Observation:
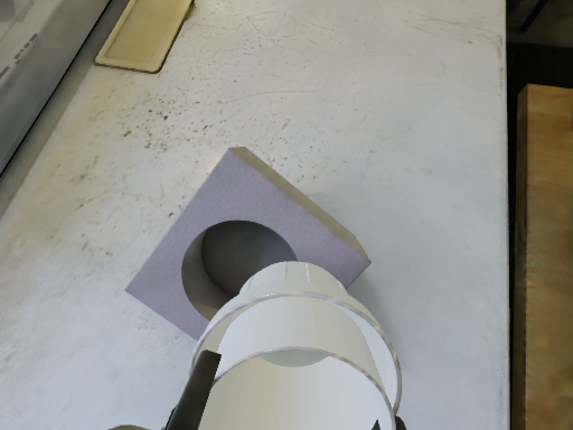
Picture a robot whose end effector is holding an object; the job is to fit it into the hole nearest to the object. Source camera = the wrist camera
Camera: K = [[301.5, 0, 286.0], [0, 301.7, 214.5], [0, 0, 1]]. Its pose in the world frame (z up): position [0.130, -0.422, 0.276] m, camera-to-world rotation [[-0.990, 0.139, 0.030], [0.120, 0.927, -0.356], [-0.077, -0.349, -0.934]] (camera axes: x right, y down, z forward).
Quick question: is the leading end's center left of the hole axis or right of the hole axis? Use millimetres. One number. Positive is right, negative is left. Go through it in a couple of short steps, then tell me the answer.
Leading end at (293, 315), hole at (240, 278)
Gap along the axis ≈ 33.9 mm
Pushed straight in, it lands at (293, 284)
Its miss has a component of 53.1 px right
Scale that way ≈ 1.65 px/mm
Offset = 53.1 / 1.65 = 32.2 mm
=> 32.2
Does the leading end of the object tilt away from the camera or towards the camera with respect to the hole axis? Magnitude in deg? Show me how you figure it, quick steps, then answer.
If it were straight, the object would be seen about 32° from end-on
It's seen about 31° from end-on
Its tail end leans 32 - 31 = 1° towards the camera, so its leading end points away from the camera
=> 1 degree away
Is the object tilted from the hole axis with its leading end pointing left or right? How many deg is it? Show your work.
Leading end at (293, 315)
50 mm back along its center line: (294, 395)
If it were straight, that would be at (291, 398)
The difference has a component of 1.9 px right
At about 2.98 px/mm, that's 1.9 / 2.98 = 0.6 mm
Its tail end leans asin(0.6 / 50) = 1° that way, so its leading end points left
=> 1 degree left
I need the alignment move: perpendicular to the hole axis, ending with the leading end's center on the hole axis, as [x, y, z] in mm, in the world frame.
[31.4, -7.3, 3.5]
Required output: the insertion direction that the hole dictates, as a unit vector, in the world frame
[-0.04, -0.56, -0.83]
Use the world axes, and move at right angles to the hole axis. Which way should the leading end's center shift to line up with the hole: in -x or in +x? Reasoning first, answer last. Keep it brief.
Move right ≈ -32.2 mm, along [-0.94, 0.31, -0.16]
Move away from the camera ≈ 3.4 mm, along [0.35, 0.77, -0.54]
x: -32.2 × -0.94 + 3.4 × 0.35 = 31.5 mm
=> +x
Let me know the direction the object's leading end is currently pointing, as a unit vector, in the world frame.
[-0.02, -0.54, -0.84]
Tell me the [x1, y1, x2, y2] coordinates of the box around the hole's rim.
[181, 220, 300, 330]
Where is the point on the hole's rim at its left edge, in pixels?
(181, 265)
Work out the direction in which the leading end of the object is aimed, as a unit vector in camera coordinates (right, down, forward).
[0.02, -0.21, 0.98]
